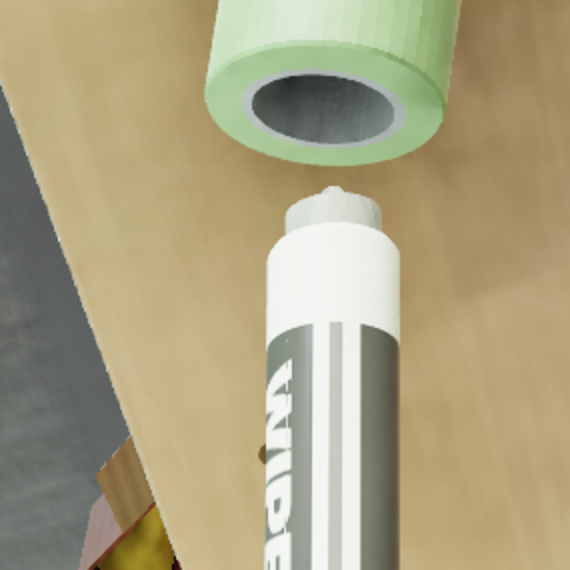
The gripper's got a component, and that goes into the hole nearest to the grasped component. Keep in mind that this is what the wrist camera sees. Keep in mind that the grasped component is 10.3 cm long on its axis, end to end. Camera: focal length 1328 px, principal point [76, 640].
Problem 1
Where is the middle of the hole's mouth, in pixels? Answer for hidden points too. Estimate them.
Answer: [322, 110]

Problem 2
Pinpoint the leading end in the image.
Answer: [333, 187]

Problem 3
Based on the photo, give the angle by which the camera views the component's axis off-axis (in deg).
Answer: 61 degrees

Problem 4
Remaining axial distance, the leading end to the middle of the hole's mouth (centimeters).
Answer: 1.38 cm

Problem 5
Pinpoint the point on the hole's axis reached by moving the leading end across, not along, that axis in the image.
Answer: [308, 202]

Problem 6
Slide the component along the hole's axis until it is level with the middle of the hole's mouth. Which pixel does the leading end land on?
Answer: [347, 93]

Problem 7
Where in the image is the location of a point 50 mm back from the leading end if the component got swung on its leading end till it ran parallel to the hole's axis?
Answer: [280, 539]

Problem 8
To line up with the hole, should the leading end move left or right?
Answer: left

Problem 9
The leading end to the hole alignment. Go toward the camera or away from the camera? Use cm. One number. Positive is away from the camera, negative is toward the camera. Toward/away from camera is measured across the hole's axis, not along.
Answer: 0.54

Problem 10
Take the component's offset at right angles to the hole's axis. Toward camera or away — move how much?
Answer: 5.4 mm away from the camera.

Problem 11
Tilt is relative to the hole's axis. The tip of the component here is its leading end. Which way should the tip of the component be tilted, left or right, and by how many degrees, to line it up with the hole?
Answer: Right, 7 degrees

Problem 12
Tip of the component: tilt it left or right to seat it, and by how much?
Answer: Right by 7°

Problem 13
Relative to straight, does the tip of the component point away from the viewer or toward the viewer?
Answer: away

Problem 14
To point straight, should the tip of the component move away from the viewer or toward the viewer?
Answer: toward

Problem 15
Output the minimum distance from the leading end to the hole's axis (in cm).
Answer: 0.62 cm
